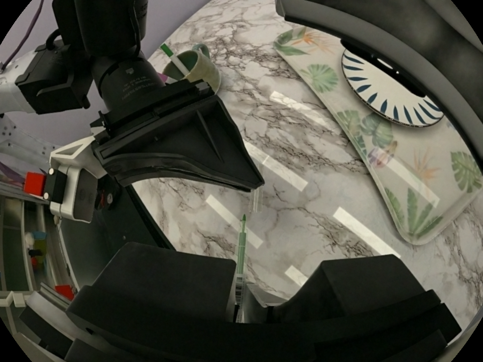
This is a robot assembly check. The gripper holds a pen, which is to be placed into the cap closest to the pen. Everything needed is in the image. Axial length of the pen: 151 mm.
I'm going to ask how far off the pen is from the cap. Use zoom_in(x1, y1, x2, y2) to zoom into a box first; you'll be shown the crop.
zoom_in(180, 170, 280, 270)
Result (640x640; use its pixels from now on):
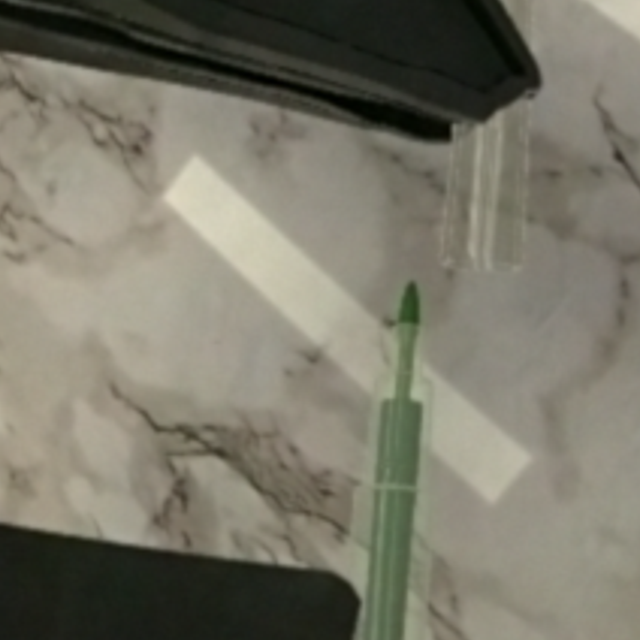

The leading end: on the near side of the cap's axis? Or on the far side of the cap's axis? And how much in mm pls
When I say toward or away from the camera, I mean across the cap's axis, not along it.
Unclear from this view: probably between 3 mm to the near side and 8 mm to the far side. A closer look or another angle would help.

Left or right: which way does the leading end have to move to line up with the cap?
right
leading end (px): [412, 280]
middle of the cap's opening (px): [480, 265]
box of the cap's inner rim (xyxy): [448, 260, 514, 271]
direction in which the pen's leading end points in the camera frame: [0.08, -0.88, 0.46]
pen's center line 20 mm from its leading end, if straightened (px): [398, 437]
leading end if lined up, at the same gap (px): [479, 285]
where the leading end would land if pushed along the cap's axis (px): [413, 261]
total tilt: 10°
